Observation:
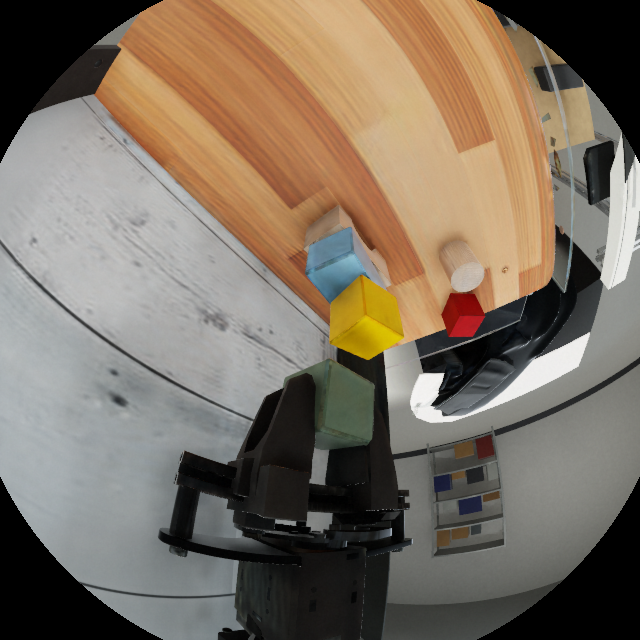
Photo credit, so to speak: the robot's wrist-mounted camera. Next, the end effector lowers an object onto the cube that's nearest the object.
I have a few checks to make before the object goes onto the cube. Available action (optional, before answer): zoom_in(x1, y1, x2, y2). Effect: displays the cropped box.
zoom_in(160, 240, 430, 510)
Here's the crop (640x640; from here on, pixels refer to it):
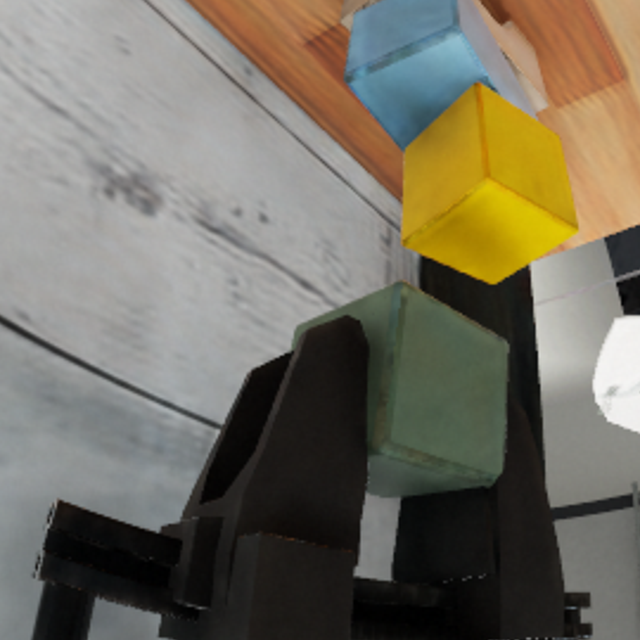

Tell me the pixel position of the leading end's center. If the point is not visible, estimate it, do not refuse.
(400, 332)

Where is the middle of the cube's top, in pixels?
(490, 240)

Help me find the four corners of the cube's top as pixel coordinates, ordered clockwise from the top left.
(398, 247), (486, 178), (583, 232), (493, 288)

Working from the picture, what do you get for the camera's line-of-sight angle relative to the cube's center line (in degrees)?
55

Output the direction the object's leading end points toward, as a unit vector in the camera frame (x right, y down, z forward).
[0.12, -0.76, 0.64]

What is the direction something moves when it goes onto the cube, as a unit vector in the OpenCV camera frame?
[0.05, -0.76, 0.65]

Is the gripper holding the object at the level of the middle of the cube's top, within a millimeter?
no

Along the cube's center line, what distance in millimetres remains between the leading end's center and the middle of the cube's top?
22 mm

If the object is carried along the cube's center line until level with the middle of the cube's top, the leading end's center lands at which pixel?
(403, 237)

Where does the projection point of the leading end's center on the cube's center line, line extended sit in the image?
(497, 334)

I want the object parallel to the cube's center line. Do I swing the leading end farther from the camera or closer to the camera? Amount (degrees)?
0°

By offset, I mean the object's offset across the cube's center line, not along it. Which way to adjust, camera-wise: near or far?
Far.

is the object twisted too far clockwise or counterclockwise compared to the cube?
clockwise

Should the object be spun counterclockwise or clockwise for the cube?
Counterclockwise

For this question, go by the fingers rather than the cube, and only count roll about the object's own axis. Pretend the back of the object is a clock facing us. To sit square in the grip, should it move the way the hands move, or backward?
It should move backward, 6°.

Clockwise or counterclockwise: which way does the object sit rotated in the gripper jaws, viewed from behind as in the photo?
Clockwise

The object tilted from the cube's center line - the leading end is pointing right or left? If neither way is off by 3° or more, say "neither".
right
